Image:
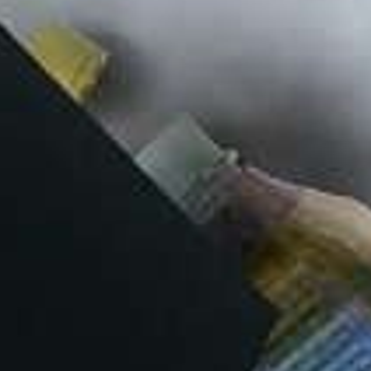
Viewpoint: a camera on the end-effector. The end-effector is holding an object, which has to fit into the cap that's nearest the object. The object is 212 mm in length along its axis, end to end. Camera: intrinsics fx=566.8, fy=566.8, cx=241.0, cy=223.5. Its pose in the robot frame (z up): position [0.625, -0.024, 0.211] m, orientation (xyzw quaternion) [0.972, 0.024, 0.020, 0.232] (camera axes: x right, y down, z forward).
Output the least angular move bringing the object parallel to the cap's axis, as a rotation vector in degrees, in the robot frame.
[10, 17, 8]

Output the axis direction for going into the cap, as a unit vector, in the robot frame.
[-0.86, 0.51, 0.00]

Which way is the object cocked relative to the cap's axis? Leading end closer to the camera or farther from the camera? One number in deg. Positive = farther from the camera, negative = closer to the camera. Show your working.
If it were straight, the object would be seen about 94° from end-on
It's seen about 79° from end-on
Its rear end leans 94 - 79 = 15° closer to the camera, so its leading end points farther from the camera
Answer: +15
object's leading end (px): (157, 144)
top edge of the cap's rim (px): (104, 59)
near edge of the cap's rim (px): (81, 92)
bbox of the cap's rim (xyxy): [63, 59, 104, 129]
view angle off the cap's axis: 86°
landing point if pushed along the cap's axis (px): (79, 97)
